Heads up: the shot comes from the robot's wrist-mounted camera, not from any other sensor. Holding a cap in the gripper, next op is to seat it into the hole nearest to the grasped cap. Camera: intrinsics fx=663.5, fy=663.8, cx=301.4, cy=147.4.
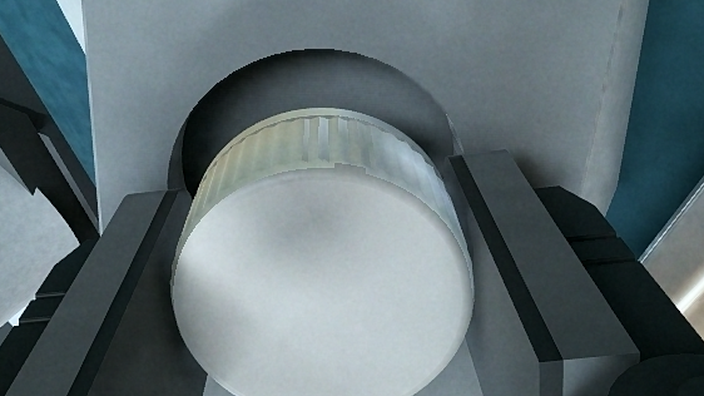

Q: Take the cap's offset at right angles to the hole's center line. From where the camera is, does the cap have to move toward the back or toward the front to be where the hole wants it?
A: front

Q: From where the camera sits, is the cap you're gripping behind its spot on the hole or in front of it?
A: Behind

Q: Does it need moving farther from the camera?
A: No.
